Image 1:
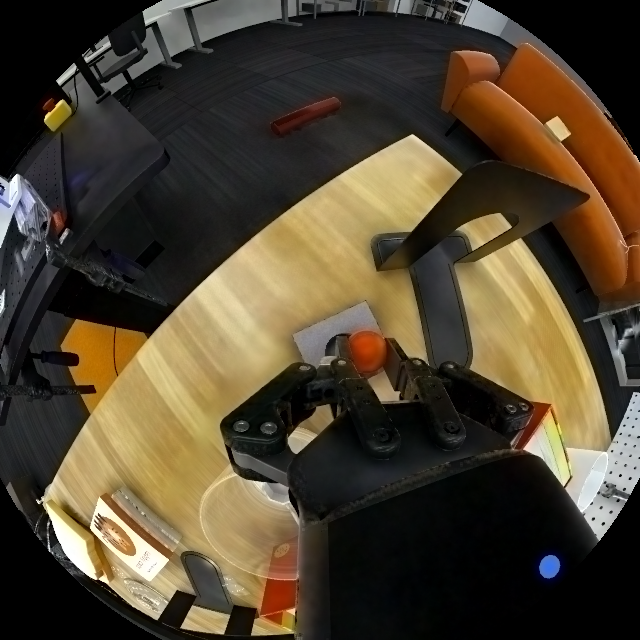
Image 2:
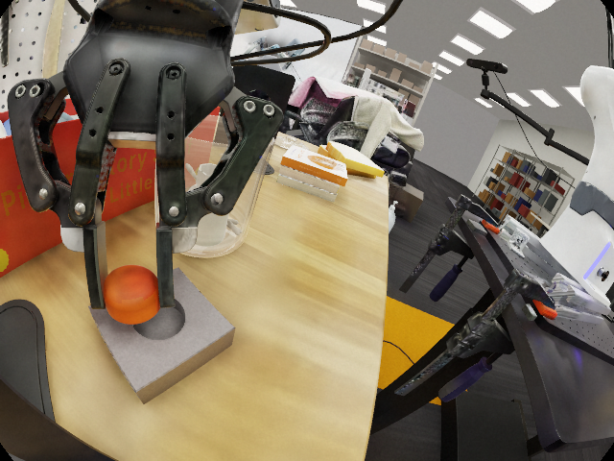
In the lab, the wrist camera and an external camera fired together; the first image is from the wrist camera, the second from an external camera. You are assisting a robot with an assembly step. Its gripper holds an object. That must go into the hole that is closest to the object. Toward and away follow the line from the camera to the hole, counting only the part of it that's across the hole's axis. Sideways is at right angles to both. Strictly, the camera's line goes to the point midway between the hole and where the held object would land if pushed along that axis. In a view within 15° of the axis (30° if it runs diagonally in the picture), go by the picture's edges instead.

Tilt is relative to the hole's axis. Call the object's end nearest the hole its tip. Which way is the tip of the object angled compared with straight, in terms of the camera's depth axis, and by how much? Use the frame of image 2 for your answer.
Toward the camera, 6.5°
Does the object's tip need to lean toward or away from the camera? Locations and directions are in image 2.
It needs to lean away from the camera.
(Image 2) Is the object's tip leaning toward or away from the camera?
It's leaning toward the camera.
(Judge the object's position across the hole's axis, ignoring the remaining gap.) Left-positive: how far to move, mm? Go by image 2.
-12 mm
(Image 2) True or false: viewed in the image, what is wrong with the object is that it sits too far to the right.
False
